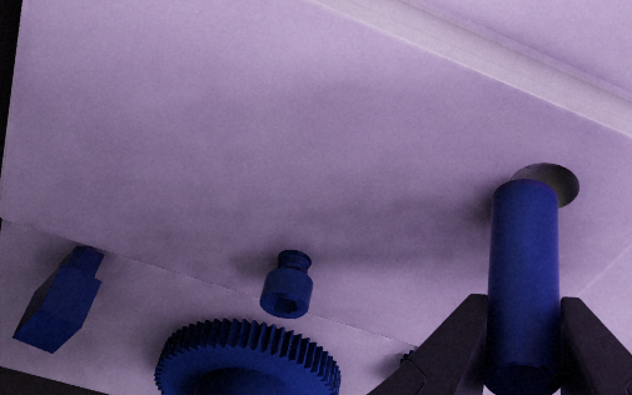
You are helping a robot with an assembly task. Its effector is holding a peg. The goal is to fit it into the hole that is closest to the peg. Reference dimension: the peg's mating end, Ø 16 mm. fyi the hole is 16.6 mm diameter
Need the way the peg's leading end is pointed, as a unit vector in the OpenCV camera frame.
[0.06, -0.74, 0.67]

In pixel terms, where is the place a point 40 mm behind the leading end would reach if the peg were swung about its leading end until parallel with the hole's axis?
(523, 341)

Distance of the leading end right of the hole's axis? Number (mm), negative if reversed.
-4.4

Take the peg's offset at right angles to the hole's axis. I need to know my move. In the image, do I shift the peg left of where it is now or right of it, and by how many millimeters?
Right of it, 4.4 mm

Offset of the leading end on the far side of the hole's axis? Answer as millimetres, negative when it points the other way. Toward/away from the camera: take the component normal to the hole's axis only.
+2.9

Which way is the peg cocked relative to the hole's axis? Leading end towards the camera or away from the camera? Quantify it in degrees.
Towards, 1°

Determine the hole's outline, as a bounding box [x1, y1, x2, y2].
[508, 163, 579, 211]

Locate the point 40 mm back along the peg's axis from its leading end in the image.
(522, 343)

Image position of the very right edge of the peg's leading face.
(558, 199)

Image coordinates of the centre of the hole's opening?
(543, 188)

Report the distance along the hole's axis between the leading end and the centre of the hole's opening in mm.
1.0 mm

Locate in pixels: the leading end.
(525, 199)

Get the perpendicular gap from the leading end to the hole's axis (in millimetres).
5.3 mm
